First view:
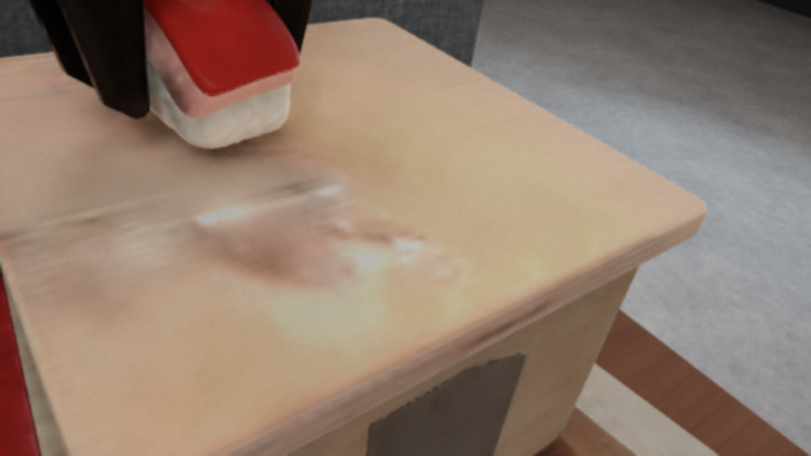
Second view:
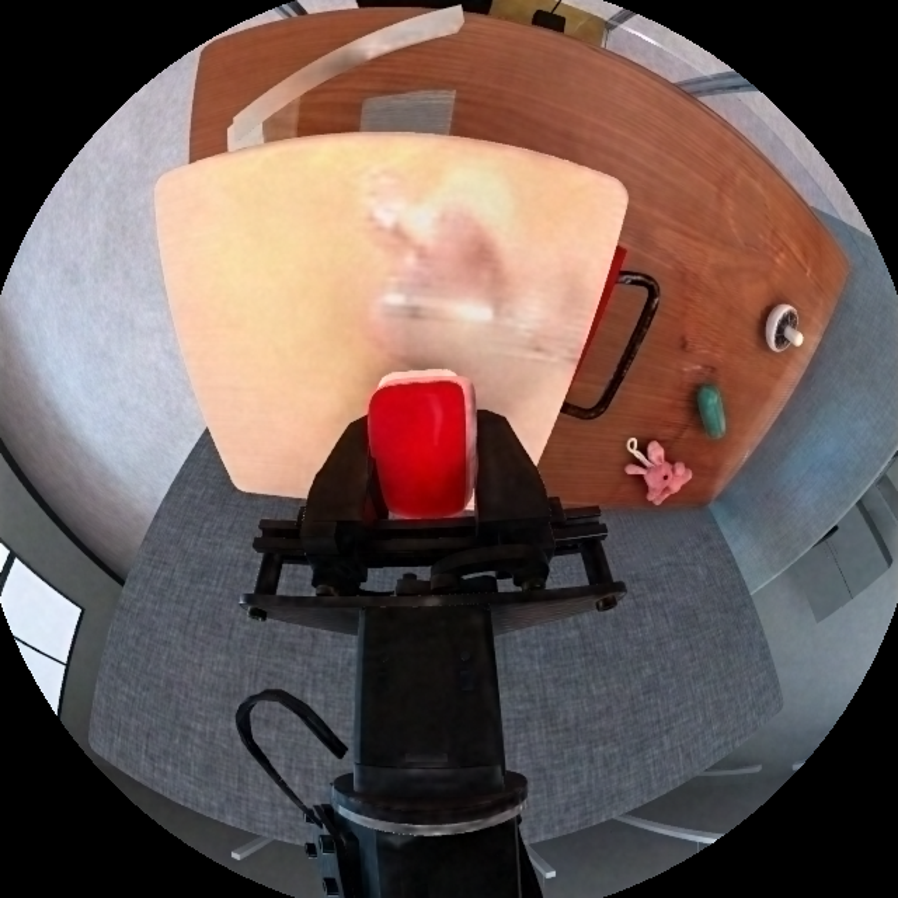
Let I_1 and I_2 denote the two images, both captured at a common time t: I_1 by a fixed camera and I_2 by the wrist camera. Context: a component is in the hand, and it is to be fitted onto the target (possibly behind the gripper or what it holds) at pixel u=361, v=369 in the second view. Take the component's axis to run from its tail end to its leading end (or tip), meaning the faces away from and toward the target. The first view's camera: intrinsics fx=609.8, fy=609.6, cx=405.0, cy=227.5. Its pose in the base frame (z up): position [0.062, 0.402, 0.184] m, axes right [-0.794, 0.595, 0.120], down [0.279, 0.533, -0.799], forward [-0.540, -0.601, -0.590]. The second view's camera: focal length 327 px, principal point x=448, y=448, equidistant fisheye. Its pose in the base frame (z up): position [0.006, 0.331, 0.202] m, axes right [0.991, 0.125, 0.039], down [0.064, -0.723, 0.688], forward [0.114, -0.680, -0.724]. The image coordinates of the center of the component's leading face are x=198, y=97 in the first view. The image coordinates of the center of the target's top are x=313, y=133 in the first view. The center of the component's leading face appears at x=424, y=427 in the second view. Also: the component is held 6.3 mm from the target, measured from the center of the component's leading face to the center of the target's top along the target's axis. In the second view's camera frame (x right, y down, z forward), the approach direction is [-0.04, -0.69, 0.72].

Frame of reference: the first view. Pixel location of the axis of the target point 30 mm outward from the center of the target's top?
x=316, y=22
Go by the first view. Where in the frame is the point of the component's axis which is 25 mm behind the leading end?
x=194, y=3
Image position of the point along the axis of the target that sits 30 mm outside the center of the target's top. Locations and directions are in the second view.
x=342, y=423
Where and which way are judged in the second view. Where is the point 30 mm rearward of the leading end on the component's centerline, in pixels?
x=422, y=484
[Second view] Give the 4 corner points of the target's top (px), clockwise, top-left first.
x=151, y=177, x=634, y=185, x=516, y=512, x=236, y=492
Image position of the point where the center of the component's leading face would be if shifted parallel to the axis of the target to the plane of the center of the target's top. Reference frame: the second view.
x=424, y=416
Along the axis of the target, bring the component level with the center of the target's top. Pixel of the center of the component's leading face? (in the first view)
x=199, y=119
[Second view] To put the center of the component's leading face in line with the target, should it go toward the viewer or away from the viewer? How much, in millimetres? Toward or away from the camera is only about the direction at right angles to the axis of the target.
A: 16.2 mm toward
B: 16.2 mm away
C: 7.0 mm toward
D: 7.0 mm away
A
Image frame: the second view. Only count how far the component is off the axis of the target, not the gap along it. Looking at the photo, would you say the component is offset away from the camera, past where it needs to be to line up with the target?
Yes
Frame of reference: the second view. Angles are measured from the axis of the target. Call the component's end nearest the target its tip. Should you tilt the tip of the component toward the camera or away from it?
toward
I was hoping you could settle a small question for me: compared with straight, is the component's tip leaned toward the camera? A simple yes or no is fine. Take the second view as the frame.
No
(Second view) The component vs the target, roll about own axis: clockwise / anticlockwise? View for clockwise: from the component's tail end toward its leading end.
anticlockwise
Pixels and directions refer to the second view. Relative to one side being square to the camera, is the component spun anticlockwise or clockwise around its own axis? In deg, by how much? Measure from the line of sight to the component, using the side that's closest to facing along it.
anticlockwise, 6°
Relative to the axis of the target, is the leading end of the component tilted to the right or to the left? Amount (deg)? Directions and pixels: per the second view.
right, 1°
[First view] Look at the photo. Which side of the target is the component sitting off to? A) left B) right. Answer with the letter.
A
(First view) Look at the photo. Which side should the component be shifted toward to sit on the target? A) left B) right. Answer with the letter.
B
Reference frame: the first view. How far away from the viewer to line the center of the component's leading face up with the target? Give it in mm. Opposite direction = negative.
-7.1
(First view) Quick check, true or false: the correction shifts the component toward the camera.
True
